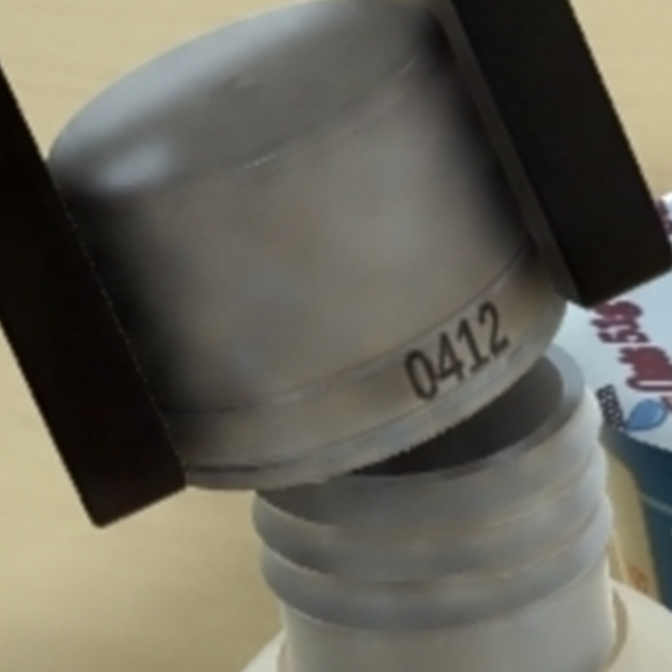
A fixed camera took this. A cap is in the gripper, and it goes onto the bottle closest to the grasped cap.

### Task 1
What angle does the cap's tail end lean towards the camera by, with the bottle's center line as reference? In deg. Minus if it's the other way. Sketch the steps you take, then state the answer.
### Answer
If it were straight, the cap would be seen about 63° from end-on
It's seen about 66° from end-on
Its tail end leans 66 - 63 = 3° away from the camera, so its bottom points towards the camera
Answer: -3

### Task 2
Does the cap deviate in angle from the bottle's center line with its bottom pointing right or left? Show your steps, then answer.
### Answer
Bottom at (357, 368)
20 mm back along its center line: (256, 127)
If it were straight, that would be at (317, 116)
The difference has a component of 62.5 px left
At about 14.44 px/mm, that's 62.5 / 14.44 = 4.3 mm
Its tail end leans asin(4.3 / 20) = 12° that way, so its bottom points right
Answer: right

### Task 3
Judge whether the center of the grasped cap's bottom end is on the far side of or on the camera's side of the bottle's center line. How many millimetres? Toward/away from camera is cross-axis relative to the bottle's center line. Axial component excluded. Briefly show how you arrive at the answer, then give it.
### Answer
Bottom at (357, 368), bottle at (416, 401)
Gap along the axis ≈ 5.4 mm
Pushed straight on, it lands at (368, 433)
Its miss has a component of 24.0 px towards the camera
Scale that way ≈ 6.4 px/mm
Offset = 24.0 / 6.4 = 3.8 mm
Answer: camera's side, 3.8 mm
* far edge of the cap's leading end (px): (347, 280)
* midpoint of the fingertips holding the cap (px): (368, 378)
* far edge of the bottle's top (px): (404, 326)
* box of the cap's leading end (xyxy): [147, 253, 569, 495]
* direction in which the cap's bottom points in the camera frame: [0.31, 0.85, 0.42]
